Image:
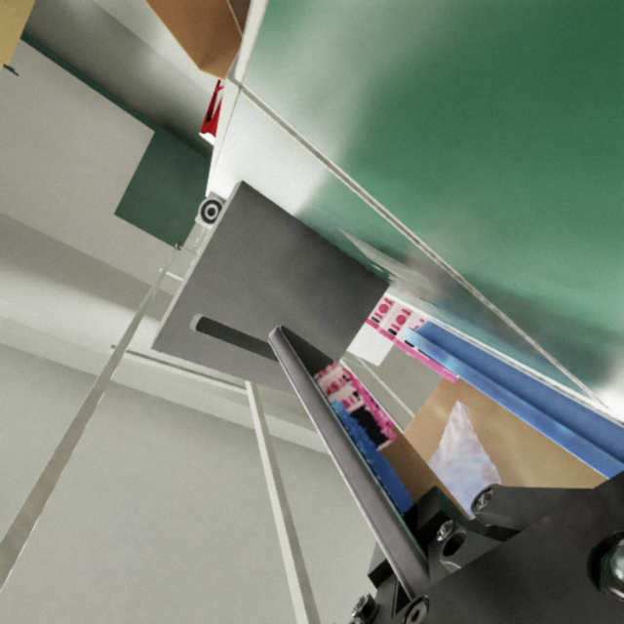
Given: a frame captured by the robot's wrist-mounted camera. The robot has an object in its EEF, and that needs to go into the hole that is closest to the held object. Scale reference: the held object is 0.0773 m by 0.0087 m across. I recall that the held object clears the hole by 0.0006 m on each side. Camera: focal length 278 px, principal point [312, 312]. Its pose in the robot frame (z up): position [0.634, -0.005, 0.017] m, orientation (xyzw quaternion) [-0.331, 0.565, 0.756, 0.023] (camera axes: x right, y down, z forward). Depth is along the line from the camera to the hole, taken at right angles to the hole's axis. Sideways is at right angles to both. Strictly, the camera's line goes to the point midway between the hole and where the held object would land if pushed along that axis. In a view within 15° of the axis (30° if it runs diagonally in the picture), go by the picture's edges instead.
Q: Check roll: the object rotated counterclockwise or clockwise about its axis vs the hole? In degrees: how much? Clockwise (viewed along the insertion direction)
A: 11° clockwise

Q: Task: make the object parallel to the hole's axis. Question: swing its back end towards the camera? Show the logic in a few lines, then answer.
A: If it were straight, the object would be seen about 37° from end-on
It's seen about 49° from end-on
Its back end leans 49 - 37 = 12° away from the camera, so its leading end points towards the camera
Answer: yes

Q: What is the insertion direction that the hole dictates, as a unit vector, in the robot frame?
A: [0.00, 1.00, 0.00]

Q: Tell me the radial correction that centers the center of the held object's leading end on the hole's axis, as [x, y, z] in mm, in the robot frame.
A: [19.4, 0.0, 19.9]

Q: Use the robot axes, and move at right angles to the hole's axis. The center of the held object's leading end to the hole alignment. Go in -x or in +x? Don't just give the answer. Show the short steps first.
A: Move right ≈ -27.4 mm, along [-0.57, 0.00, -0.82]
Move away from the camera ≈ -4.7 mm, along [-0.82, 0.00, 0.57]
x: -27.4 × -0.57 + -4.7 × -0.82 = 19.5 mm
Answer: +x

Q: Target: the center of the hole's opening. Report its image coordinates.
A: [257, 346]

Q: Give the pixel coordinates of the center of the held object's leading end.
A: [314, 355]

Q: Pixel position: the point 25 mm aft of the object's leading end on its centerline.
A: [337, 386]

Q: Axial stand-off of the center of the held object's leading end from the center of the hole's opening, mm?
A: 30.8 mm

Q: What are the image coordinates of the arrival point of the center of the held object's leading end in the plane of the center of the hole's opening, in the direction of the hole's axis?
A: [298, 332]
